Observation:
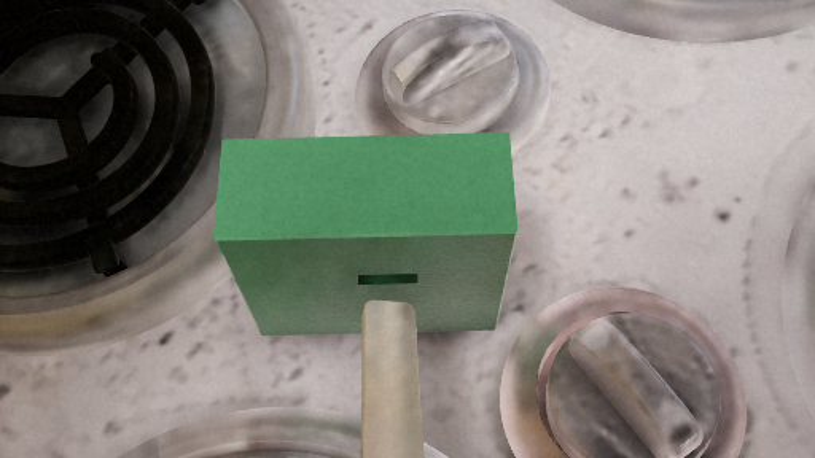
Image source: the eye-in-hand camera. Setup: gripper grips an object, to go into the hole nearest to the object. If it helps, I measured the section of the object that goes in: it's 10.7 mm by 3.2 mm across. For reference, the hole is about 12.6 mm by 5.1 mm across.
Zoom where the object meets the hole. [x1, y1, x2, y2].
[270, 170, 530, 430]
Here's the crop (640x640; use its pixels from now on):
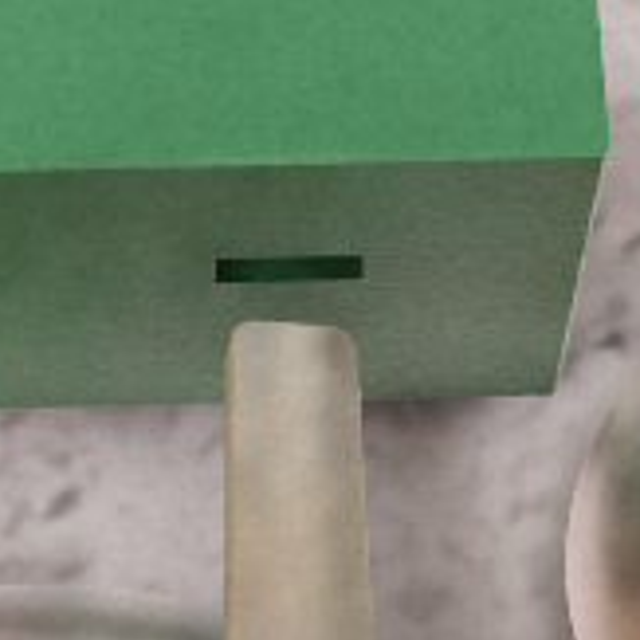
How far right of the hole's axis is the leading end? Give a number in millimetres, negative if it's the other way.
0
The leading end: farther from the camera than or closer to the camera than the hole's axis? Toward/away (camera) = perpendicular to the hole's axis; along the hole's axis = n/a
Closer
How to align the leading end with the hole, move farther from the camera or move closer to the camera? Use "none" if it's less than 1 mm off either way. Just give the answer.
Farther
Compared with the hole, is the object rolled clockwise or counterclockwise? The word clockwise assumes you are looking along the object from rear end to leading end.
Clockwise
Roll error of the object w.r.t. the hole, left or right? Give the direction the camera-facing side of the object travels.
Right
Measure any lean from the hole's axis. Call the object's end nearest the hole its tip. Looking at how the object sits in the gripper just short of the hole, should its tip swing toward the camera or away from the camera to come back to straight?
Its tip should swing 5° toward the camera.
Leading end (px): (291, 332)
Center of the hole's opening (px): (287, 269)
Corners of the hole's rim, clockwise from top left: (210, 259), (362, 255), (363, 279), (214, 283)
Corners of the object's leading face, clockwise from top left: (231, 319), (356, 327), (349, 344), (226, 336)
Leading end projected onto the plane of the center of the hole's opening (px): (290, 258)
